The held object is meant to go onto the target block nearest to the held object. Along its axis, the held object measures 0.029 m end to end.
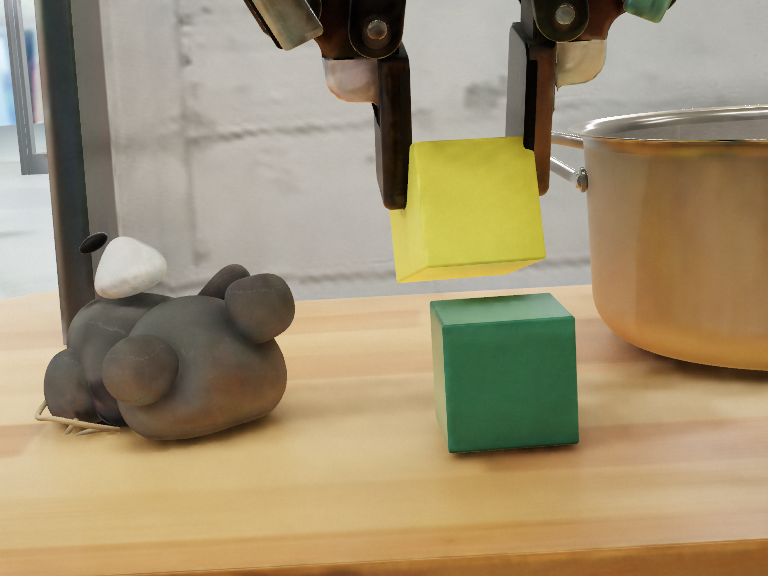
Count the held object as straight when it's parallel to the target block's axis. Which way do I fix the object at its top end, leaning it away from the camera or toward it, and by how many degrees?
Toward the camera, 16°
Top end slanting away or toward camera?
away
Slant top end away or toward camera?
toward
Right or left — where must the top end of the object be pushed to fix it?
It must be pushed to the right.
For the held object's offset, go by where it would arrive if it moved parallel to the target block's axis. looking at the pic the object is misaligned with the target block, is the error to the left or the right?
to the left
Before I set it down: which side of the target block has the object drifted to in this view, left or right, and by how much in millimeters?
Left, 6.5 millimeters
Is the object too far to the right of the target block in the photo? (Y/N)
N
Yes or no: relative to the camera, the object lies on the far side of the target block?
Yes
